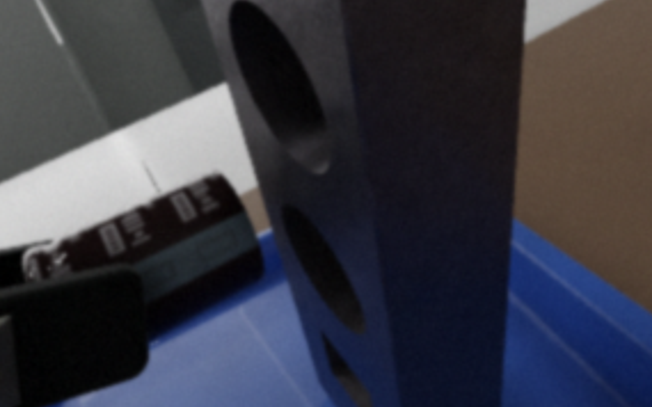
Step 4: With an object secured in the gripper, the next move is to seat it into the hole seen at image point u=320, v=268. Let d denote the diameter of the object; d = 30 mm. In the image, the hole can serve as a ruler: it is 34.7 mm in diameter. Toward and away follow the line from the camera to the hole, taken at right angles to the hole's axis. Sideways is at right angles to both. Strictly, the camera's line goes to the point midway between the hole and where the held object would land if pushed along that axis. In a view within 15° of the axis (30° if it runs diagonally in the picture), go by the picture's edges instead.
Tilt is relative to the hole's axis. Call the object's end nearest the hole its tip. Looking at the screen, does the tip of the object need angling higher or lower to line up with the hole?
Higher
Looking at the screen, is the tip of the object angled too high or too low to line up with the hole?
Too low
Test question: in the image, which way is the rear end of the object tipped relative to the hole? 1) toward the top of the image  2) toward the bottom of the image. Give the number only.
1
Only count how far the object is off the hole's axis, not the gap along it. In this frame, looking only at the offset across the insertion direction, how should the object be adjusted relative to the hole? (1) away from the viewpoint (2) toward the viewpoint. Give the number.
2
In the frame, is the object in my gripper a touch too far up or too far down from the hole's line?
up
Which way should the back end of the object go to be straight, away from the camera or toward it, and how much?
Away from the camera, 3 degrees.
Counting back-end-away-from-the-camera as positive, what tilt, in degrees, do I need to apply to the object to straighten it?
3 degrees
